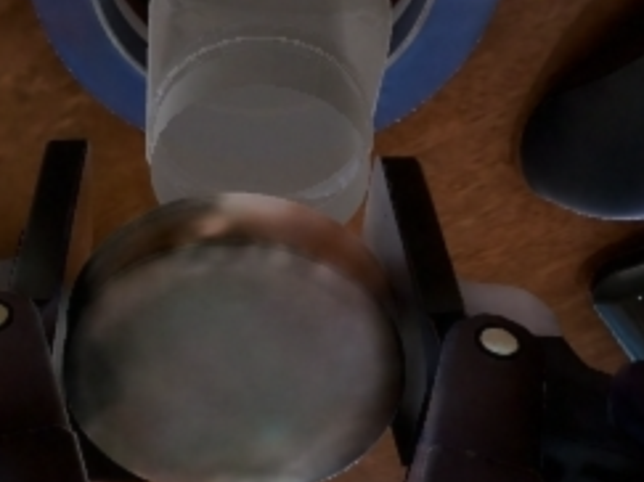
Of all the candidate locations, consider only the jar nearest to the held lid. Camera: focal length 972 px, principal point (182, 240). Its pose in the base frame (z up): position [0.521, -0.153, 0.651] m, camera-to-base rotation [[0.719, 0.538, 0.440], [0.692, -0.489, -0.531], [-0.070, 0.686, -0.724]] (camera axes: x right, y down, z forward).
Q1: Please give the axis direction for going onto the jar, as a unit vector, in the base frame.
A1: [0.00, 0.00, -1.00]
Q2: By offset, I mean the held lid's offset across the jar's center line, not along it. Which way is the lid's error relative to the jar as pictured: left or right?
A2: Left
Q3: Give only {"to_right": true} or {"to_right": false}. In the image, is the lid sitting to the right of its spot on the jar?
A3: {"to_right": false}
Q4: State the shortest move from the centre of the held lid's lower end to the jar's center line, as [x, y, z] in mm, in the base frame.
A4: [4.2, 0.4, 0.0]
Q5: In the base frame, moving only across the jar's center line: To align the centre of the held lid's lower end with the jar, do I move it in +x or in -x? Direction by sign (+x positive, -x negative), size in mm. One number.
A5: 4.2
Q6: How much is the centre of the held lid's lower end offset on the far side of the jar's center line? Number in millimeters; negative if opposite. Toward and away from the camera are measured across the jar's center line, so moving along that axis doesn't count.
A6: -2.7
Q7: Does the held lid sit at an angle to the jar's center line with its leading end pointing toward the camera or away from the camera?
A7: Away
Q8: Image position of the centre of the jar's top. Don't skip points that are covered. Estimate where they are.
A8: (259, 177)
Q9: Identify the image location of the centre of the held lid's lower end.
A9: (232, 332)
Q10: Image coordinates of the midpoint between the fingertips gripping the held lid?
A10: (227, 191)
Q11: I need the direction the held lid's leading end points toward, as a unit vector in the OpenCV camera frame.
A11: [0.06, -0.56, 0.83]
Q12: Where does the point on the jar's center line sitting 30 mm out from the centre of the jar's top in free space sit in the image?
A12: (256, 311)
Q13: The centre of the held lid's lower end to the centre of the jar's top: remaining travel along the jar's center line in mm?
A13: 36.6 mm
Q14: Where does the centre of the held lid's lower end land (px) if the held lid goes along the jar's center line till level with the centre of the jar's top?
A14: (239, 164)
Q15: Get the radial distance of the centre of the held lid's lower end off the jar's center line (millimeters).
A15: 4.2 mm
